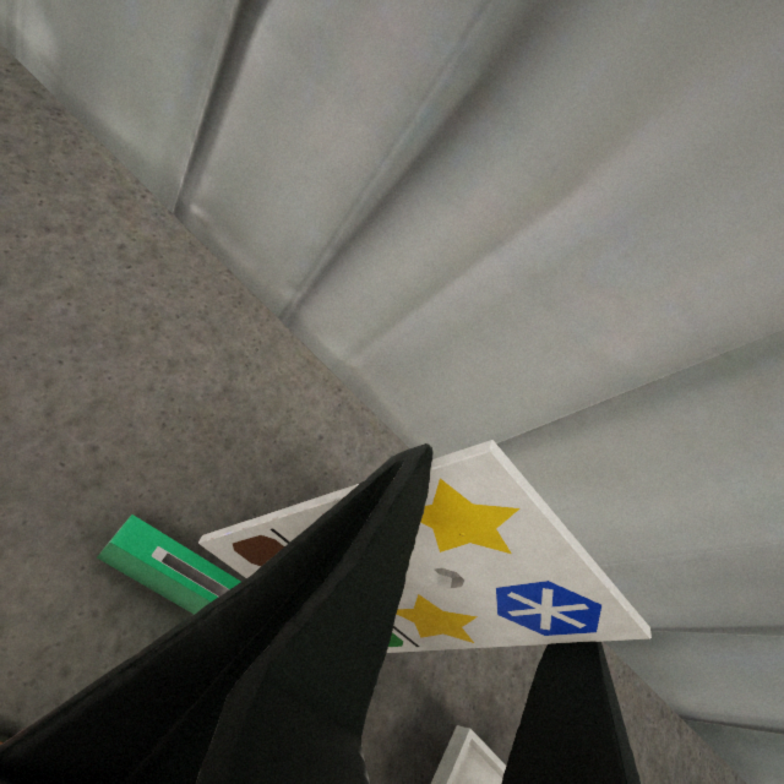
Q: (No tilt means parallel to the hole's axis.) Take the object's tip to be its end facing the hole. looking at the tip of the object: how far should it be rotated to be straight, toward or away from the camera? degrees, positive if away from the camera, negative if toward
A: +15°
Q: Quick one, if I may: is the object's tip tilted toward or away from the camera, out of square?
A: Toward
